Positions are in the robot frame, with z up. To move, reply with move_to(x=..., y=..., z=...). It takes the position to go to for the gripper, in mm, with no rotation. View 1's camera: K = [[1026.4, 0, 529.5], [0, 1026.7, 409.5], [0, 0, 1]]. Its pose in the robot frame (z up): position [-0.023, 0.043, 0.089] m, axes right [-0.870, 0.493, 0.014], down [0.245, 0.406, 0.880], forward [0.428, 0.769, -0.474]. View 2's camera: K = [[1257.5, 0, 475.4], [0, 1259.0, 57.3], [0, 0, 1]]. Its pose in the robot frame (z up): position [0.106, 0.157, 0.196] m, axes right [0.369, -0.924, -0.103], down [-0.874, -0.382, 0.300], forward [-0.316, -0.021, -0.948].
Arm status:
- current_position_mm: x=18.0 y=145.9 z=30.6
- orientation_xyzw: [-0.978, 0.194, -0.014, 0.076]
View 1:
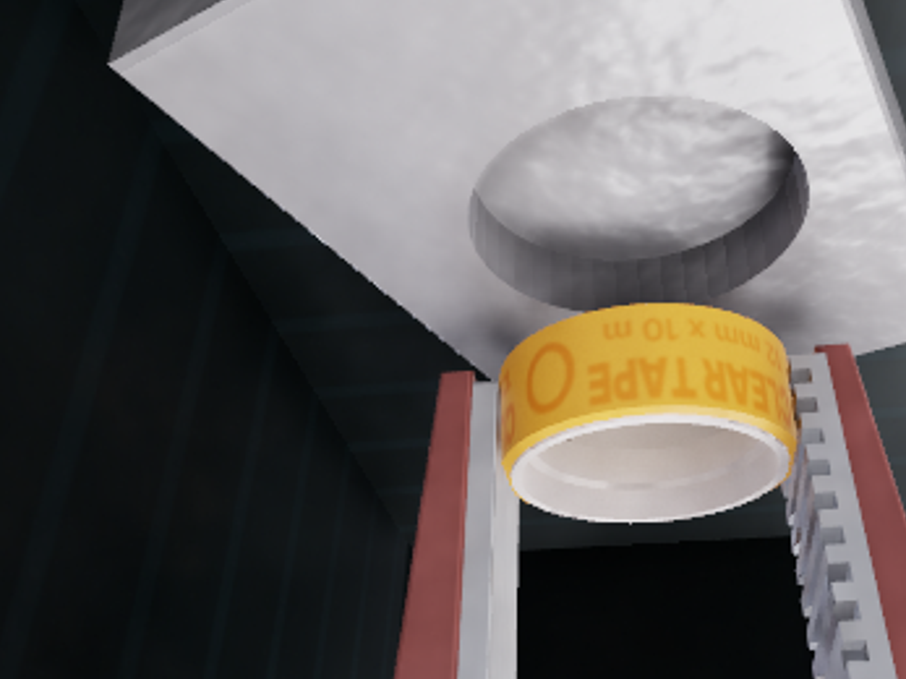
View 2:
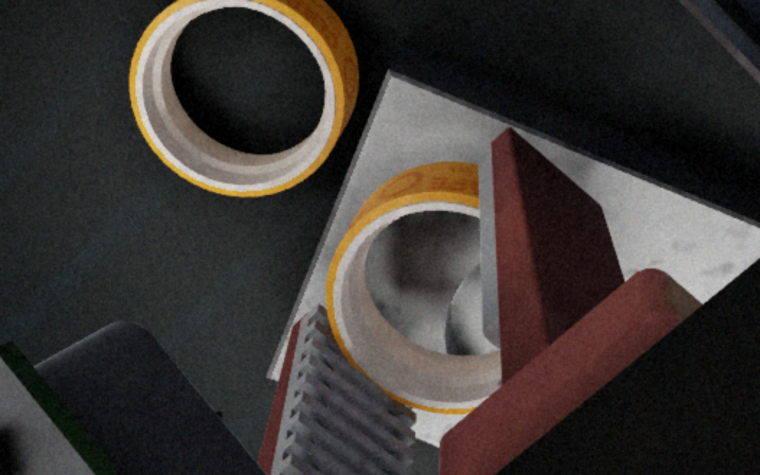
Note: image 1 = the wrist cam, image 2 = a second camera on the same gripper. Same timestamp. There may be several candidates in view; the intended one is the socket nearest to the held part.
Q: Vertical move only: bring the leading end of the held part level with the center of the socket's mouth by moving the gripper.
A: move_to(x=18.0, y=145.9, z=24.5)

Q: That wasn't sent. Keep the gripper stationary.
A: move_to(x=18.0, y=145.9, z=30.6)
